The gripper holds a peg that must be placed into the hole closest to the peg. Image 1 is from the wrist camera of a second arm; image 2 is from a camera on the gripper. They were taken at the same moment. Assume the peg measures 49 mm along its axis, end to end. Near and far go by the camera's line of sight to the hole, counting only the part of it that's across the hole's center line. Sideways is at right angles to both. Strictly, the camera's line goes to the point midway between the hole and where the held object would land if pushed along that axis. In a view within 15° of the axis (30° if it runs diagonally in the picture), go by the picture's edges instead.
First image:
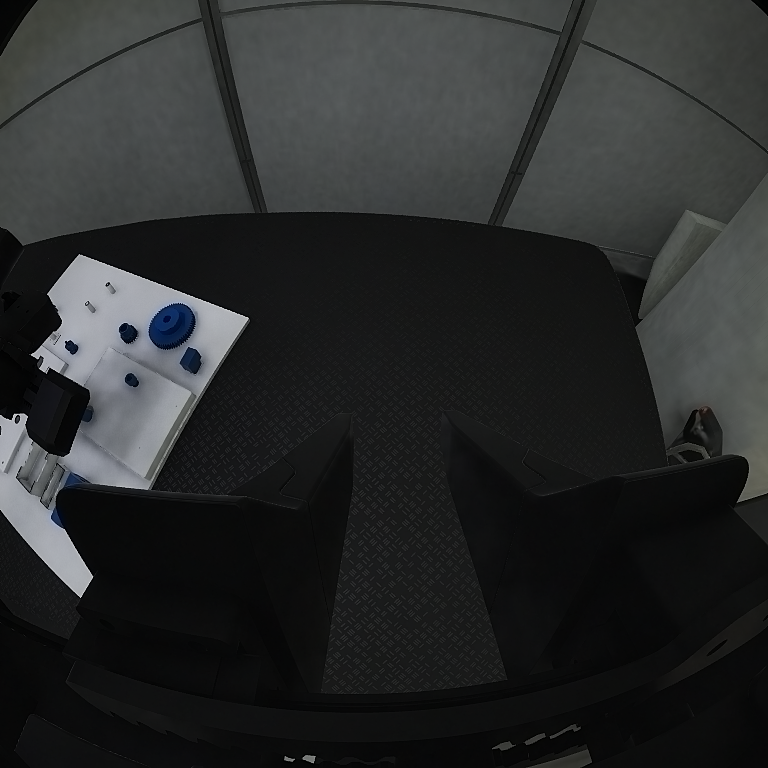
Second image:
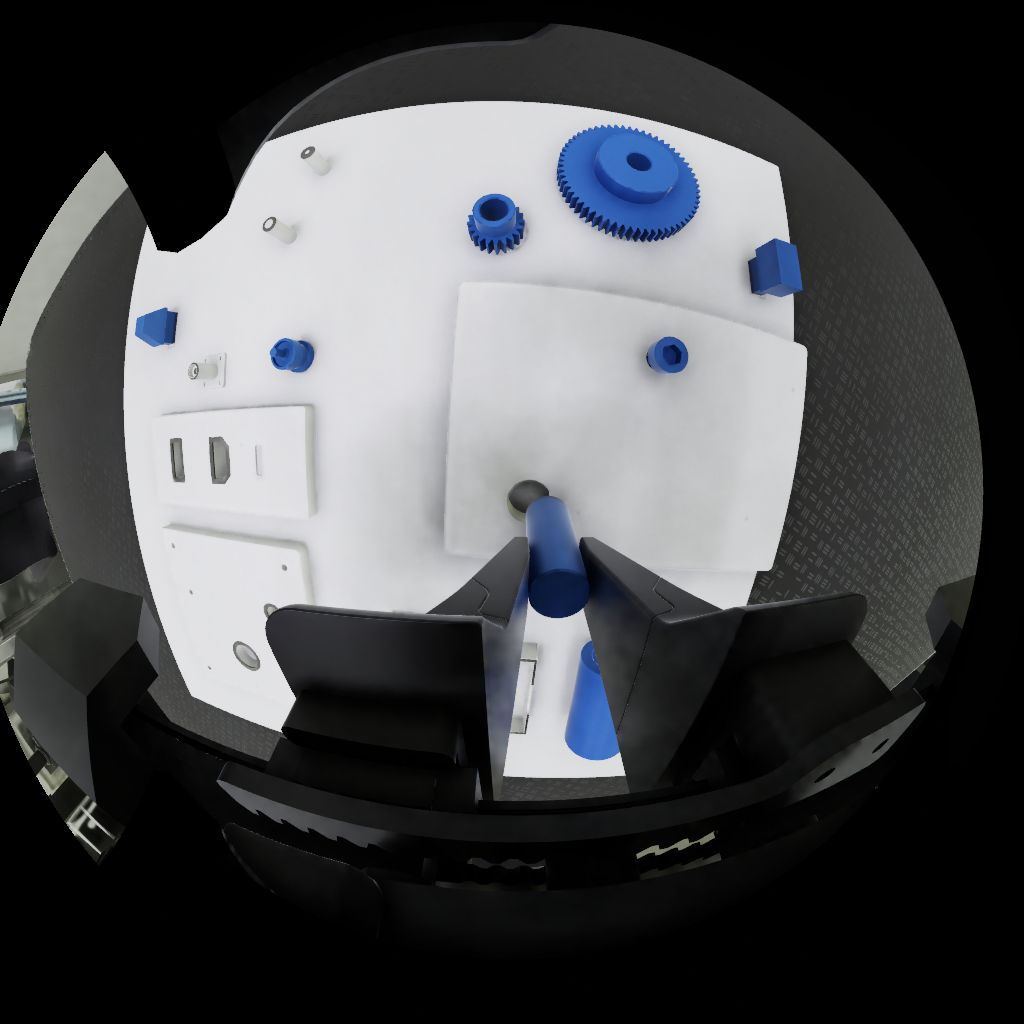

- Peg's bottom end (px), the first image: (87, 415)
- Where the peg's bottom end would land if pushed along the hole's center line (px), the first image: (90, 417)
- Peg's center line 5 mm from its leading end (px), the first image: (85, 414)
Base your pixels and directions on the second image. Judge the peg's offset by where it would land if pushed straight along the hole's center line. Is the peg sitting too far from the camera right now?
Yes
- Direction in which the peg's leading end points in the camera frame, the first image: [-0.01, 0.29, 0.96]
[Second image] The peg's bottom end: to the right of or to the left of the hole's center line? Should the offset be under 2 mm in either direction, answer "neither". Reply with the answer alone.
Right
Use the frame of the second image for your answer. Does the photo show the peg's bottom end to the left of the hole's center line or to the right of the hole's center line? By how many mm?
5.7 mm right
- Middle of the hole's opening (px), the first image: (88, 412)
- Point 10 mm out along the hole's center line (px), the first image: (83, 408)
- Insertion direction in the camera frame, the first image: [-0.05, 0.42, 0.91]
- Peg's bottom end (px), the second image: (547, 515)
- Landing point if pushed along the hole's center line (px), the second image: (546, 512)
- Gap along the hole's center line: 4.2 mm
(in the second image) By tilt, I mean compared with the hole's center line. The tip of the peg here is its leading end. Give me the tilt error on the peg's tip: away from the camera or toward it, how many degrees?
Toward the camera, 8°
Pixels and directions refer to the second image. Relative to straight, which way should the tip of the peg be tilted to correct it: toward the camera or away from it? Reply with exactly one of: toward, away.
away
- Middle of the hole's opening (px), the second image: (529, 502)
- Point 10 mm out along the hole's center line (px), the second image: (530, 509)
